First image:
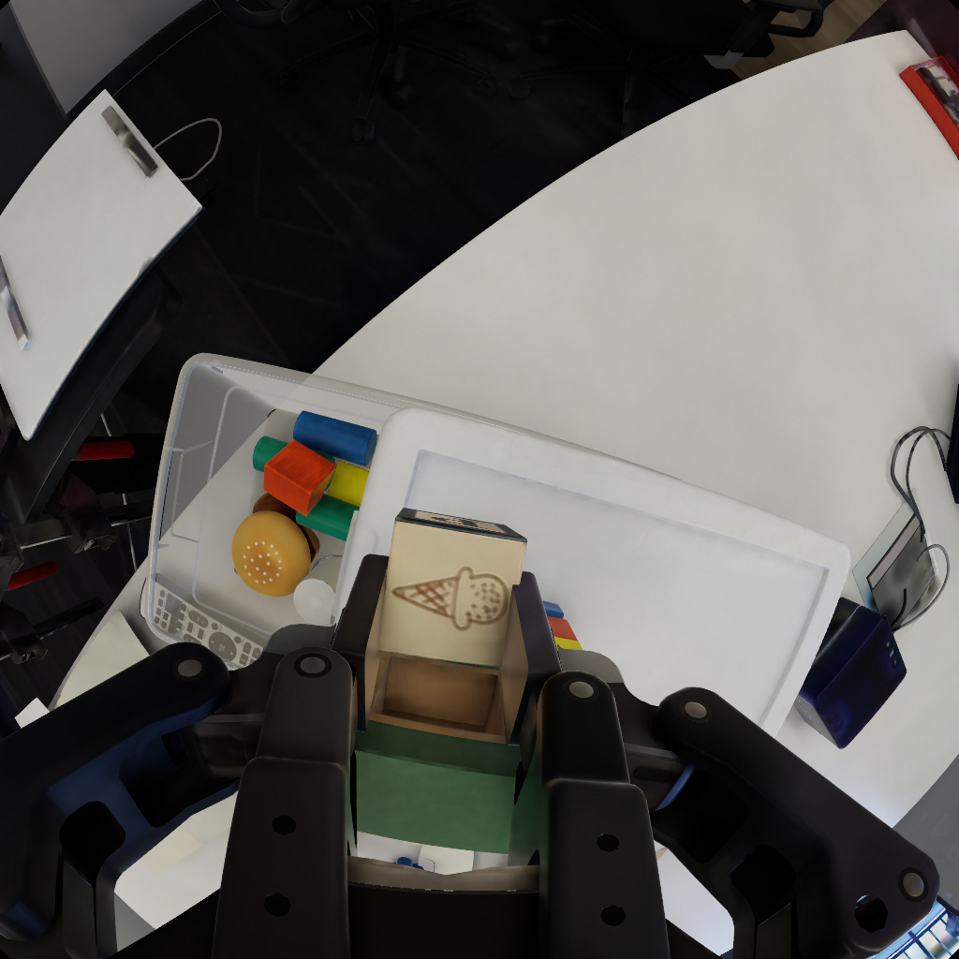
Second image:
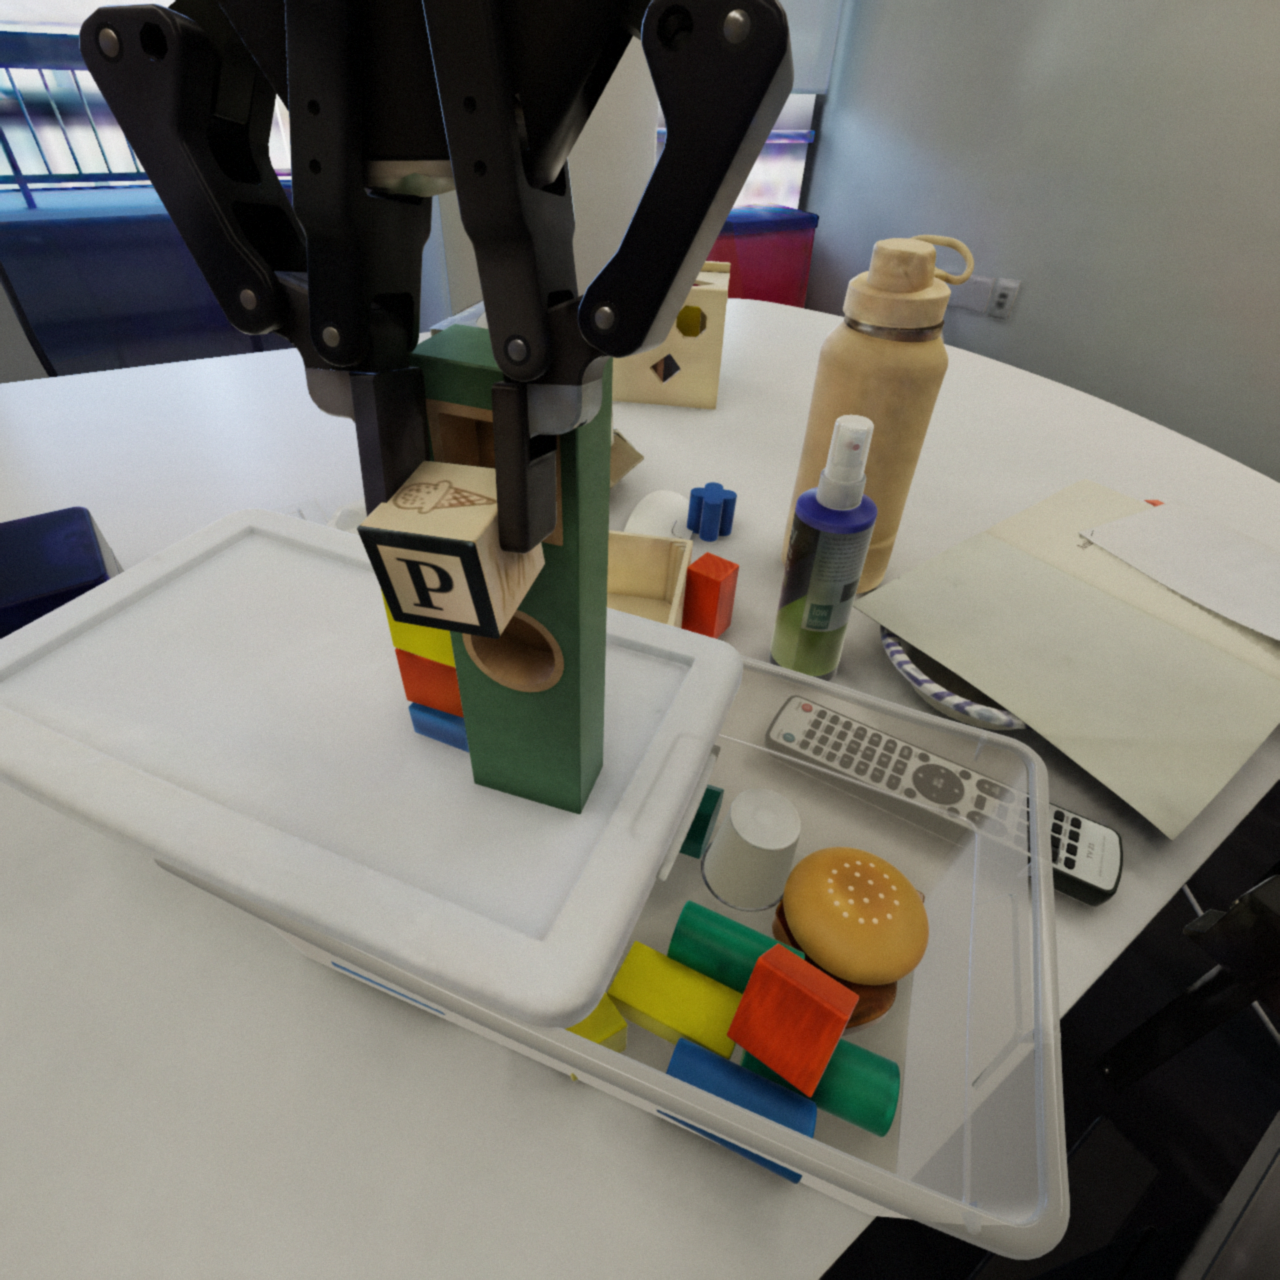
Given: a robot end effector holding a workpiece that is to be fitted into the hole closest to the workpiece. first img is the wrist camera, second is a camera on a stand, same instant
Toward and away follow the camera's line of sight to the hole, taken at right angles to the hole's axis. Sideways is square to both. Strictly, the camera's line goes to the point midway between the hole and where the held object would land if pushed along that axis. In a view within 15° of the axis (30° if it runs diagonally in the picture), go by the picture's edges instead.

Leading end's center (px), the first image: [438, 639]
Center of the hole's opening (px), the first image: [441, 692]
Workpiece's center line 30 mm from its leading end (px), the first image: [458, 525]
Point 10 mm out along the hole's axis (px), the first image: [448, 659]
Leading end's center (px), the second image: [486, 513]
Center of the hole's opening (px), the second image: [496, 475]
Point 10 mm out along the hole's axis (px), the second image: [479, 491]
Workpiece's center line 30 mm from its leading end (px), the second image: [430, 583]
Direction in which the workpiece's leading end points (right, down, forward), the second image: [0.29, -0.67, 0.68]
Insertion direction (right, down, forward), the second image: [0.30, -0.61, 0.74]
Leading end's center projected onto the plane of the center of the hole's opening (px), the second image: [508, 490]
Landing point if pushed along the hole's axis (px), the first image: [430, 683]
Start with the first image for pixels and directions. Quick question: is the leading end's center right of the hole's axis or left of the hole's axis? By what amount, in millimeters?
Left, 3.3 mm
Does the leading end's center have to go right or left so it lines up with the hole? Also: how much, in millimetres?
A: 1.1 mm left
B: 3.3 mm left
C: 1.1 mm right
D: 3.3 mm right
D
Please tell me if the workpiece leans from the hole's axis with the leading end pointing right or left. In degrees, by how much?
Right, 1 deg
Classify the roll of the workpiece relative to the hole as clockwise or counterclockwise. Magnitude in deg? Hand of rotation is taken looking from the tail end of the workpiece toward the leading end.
Counterclockwise, 5 deg
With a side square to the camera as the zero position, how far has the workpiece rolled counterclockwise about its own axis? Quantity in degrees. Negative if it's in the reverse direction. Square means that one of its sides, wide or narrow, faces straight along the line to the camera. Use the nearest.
5
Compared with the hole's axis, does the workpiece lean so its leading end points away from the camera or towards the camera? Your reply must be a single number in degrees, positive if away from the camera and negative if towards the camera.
-5
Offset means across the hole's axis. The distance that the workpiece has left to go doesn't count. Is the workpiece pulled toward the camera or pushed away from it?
pushed
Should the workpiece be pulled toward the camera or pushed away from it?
pulled
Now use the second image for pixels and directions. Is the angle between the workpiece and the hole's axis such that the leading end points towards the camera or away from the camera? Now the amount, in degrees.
Towards, 3 deg
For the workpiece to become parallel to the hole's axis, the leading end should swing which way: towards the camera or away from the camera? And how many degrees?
Away, 3 deg
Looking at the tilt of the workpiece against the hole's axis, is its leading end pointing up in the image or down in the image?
Up
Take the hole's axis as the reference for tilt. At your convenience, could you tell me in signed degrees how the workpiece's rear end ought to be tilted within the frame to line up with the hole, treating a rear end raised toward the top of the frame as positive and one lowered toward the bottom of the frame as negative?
+4°
